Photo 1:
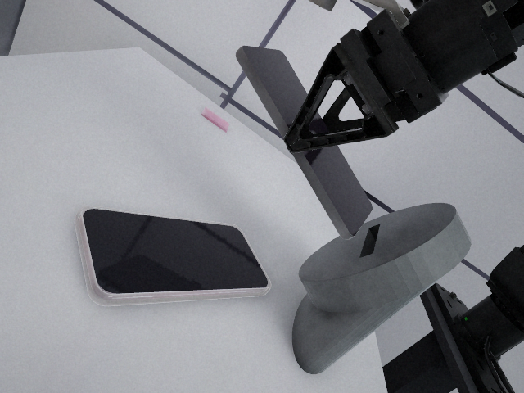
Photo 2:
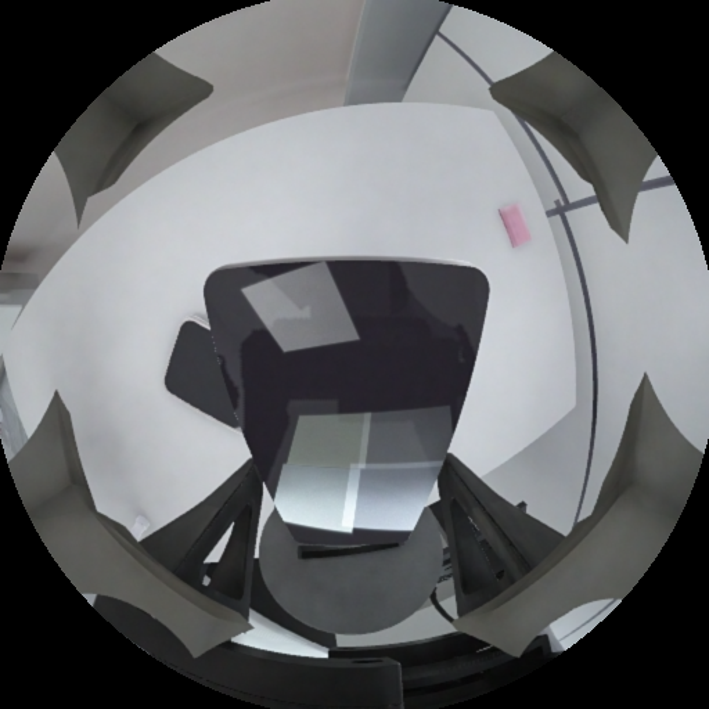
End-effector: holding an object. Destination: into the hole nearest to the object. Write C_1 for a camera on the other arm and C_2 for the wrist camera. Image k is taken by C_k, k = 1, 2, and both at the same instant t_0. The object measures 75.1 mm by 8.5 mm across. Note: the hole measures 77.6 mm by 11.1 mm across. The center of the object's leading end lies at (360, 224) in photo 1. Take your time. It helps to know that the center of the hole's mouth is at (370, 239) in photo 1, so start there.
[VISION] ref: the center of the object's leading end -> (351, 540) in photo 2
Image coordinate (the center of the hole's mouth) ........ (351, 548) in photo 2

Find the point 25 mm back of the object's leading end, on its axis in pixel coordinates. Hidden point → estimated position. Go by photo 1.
(345, 198)

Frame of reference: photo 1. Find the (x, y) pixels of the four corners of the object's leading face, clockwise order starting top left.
(365, 212), (373, 209), (354, 238), (344, 242)

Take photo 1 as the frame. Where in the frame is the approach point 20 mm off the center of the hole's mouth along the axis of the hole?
(360, 217)

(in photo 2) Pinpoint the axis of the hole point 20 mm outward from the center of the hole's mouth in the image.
(351, 541)

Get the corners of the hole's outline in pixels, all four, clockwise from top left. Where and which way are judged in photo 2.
(296, 545), (401, 532), (405, 545), (297, 559)

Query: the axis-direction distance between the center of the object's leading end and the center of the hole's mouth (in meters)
0.0147

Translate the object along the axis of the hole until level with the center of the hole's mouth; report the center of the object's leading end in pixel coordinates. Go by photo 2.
(351, 545)

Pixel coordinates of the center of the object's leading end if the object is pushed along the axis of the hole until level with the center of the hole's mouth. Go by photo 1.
(368, 239)

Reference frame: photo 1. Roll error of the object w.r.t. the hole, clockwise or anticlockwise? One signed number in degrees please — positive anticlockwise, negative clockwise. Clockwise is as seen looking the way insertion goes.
-8

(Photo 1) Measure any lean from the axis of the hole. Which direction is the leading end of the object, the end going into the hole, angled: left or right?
right

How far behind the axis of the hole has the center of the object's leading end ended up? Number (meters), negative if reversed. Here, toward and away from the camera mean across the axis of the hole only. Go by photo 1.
0.0009
